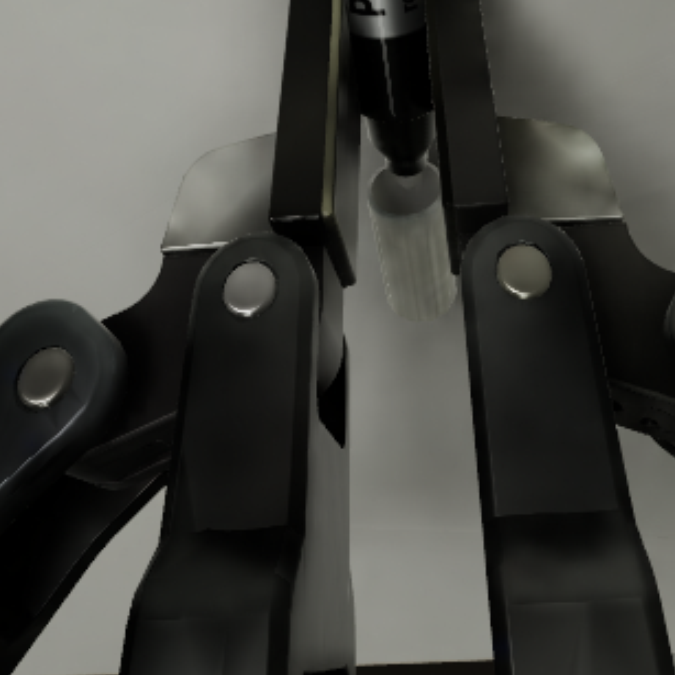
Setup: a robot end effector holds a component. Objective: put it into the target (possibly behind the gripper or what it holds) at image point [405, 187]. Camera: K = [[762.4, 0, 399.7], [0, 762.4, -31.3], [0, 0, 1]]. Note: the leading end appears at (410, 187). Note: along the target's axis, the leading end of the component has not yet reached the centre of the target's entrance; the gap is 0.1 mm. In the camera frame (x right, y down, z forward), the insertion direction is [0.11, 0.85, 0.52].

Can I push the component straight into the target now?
Yes. It's lined up and straight, so guide it straight in.
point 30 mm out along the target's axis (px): (384, 42)
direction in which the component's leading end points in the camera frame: [0.10, 0.85, 0.52]
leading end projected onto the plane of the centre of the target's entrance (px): (410, 187)
